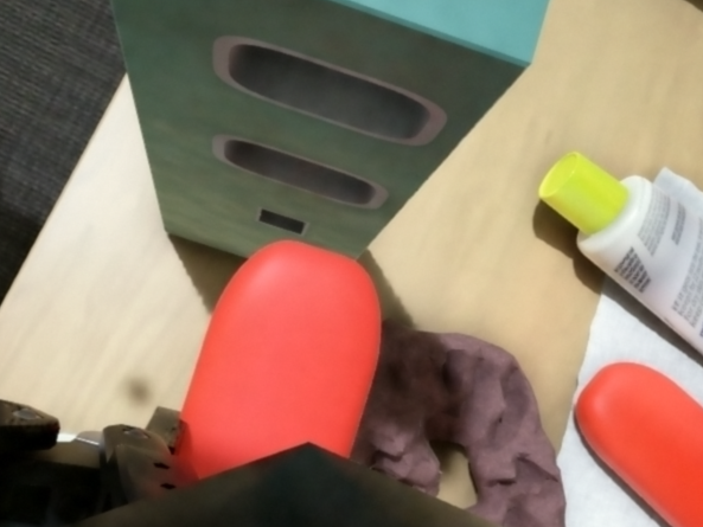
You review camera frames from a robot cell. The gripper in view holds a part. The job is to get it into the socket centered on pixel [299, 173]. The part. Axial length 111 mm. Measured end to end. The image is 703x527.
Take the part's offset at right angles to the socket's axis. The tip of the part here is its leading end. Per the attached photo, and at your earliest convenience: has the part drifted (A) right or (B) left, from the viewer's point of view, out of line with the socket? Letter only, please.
A
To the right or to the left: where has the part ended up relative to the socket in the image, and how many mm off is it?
To the right, 10.3 mm
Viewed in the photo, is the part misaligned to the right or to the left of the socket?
Right
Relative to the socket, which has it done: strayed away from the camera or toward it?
toward
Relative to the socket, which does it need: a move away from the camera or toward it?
away
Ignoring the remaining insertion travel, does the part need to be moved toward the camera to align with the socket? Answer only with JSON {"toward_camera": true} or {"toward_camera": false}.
{"toward_camera": false}
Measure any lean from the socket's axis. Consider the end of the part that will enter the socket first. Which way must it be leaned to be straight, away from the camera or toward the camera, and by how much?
Away from the camera, 13.3°
